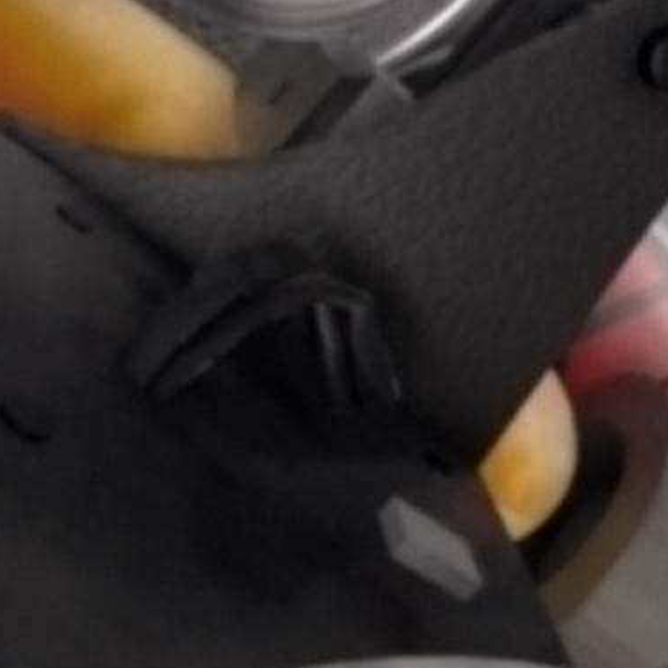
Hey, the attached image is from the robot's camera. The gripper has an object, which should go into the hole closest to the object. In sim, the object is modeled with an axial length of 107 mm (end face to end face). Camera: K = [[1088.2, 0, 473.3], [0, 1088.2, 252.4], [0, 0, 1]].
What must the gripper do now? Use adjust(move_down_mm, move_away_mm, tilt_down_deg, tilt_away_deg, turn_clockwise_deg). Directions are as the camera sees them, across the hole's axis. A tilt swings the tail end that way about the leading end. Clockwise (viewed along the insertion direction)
adjust(0.4, 0.2, 0, 1, 0)
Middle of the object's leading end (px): x=544, y=498
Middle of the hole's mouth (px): x=549, y=506
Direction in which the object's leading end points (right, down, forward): [0.74, 0.61, 0.28]
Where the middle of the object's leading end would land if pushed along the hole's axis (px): x=552, y=504
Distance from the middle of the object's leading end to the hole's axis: 0 mm
